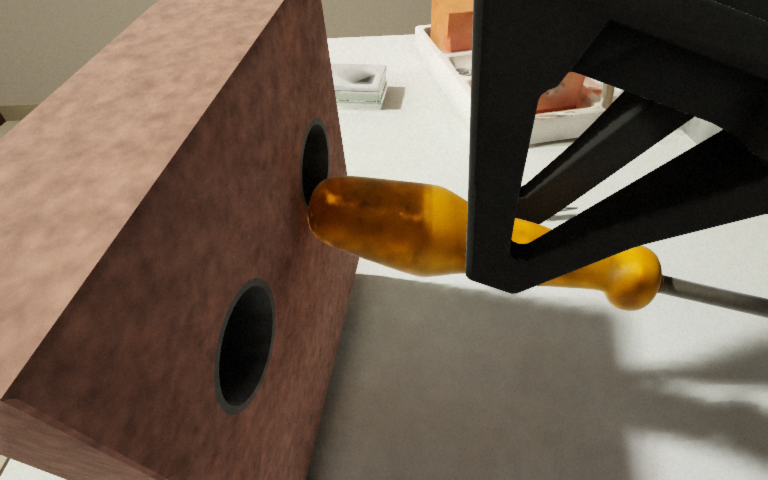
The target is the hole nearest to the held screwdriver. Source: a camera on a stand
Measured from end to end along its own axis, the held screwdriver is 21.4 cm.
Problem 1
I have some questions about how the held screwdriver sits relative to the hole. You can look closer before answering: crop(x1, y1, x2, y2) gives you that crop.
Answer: crop(170, 100, 490, 420)
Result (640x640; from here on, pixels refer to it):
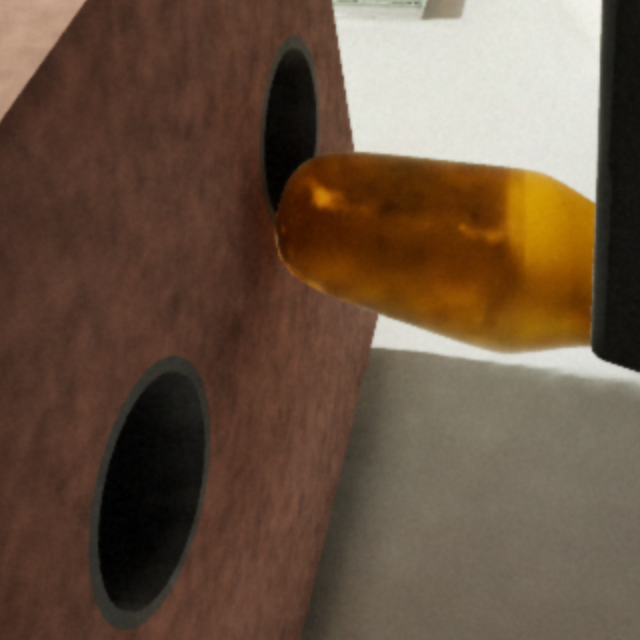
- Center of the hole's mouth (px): [292, 136]
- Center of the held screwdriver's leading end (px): [283, 209]
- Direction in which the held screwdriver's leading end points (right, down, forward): [-0.97, -0.22, 0.06]
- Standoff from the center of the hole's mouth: 1.7 mm
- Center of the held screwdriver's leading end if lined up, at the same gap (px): [304, 137]
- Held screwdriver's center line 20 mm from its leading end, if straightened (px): [424, 220]
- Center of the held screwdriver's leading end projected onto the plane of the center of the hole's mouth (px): [271, 208]

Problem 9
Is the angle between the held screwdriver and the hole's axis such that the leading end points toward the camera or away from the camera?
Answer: Toward

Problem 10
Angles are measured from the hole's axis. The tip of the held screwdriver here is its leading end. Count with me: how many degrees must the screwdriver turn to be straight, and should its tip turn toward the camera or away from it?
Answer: 3 degrees, away from the camera.

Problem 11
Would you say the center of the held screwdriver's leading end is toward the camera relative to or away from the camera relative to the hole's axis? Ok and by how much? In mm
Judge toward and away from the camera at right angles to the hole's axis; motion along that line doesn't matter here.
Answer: Toward, 8.1 mm
